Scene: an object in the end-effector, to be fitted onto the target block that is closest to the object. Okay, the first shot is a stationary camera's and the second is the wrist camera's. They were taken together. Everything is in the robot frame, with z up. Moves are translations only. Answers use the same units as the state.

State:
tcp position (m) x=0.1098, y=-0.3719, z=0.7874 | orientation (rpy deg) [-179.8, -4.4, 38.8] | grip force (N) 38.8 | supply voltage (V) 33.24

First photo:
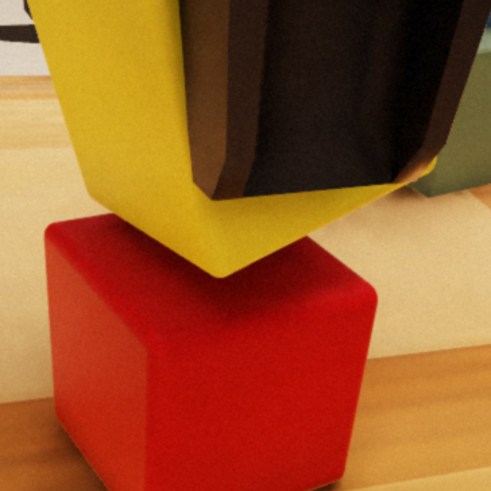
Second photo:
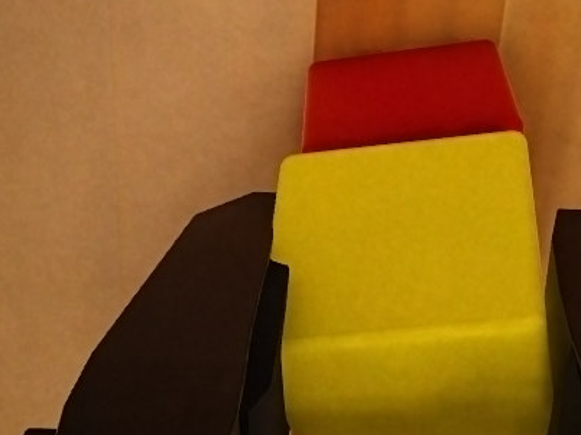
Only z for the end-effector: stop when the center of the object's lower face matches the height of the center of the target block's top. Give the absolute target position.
x=0.1098, y=-0.3719, z=0.7807
